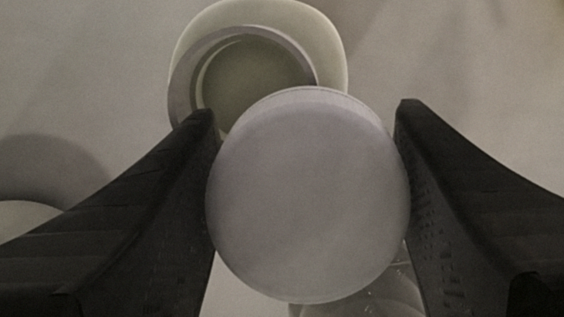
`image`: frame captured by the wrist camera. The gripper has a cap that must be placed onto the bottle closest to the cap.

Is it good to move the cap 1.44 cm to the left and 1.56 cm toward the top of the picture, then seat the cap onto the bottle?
No. Swing the cap's back end 3.5° toward the top of the picture, pivoting on its leading end. Then make that move, and guide it straight on.
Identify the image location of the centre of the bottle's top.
[243, 101]
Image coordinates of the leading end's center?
[309, 175]
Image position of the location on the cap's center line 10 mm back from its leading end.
[308, 192]
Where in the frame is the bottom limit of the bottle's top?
[243, 177]
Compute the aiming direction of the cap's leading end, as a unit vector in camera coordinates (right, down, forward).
[-0.03, -0.07, 1.00]
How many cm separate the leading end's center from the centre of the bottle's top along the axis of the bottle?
Unclear when looking along the axis: probably 0.00 to 0.60 cm. A look from the side would settle it.
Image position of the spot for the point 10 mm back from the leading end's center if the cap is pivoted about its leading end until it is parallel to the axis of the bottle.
[309, 189]
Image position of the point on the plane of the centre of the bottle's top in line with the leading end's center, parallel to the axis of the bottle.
[309, 170]
